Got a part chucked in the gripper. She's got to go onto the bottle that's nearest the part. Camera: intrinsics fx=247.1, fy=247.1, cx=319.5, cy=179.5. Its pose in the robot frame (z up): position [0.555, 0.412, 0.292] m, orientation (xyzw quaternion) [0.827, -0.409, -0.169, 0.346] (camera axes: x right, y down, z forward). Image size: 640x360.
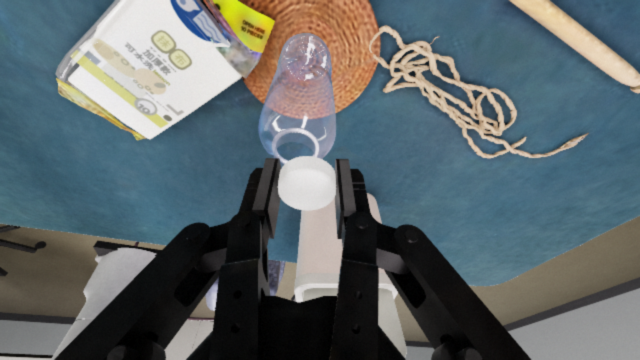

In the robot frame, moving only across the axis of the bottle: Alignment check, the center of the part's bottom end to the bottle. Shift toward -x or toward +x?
-x
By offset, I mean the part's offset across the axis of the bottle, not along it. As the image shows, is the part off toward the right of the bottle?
Yes
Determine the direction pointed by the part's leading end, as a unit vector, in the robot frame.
[-0.03, -0.03, -1.00]
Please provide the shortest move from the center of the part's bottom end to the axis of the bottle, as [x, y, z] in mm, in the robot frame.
[-6.7, 6.0, 0.0]
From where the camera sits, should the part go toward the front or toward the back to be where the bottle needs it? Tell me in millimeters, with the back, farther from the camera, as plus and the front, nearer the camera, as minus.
+2.6 mm
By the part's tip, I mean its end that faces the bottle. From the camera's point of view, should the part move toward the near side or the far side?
Toward the far side.
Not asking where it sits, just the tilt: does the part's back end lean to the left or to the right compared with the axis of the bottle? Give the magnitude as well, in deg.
Left, 0.4°
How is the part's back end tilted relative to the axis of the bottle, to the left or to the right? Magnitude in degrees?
Left, 0.4°
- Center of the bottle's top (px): (295, 148)
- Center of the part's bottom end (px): (307, 178)
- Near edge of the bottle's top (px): (296, 128)
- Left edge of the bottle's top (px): (271, 146)
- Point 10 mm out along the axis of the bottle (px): (294, 159)
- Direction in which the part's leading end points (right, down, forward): [0.00, -0.68, 0.73]
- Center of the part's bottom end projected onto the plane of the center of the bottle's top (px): (309, 146)
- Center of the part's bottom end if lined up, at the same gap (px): (292, 180)
